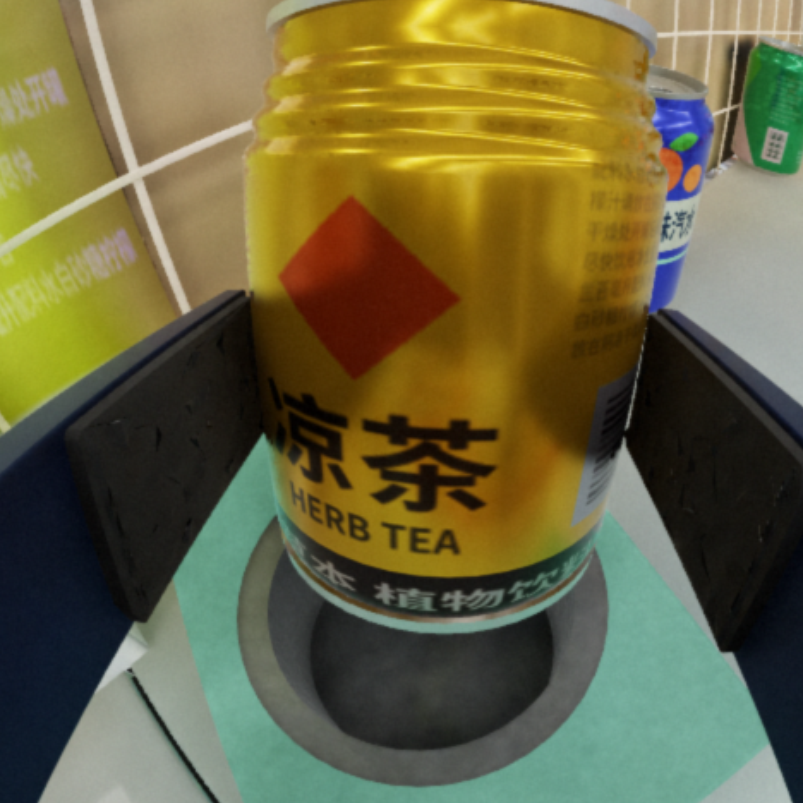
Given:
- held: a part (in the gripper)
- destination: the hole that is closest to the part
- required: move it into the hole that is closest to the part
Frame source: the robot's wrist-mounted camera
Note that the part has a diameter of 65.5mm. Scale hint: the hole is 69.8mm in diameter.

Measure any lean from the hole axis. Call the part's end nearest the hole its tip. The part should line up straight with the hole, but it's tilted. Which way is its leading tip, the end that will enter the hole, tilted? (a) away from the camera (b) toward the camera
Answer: b

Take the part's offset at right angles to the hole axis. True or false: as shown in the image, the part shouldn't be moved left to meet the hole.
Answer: False

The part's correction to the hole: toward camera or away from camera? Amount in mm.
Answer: Toward camera, 10 mm.

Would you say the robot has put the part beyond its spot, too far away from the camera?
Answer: Yes

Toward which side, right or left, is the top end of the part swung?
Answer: right

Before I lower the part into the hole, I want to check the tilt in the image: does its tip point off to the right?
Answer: No
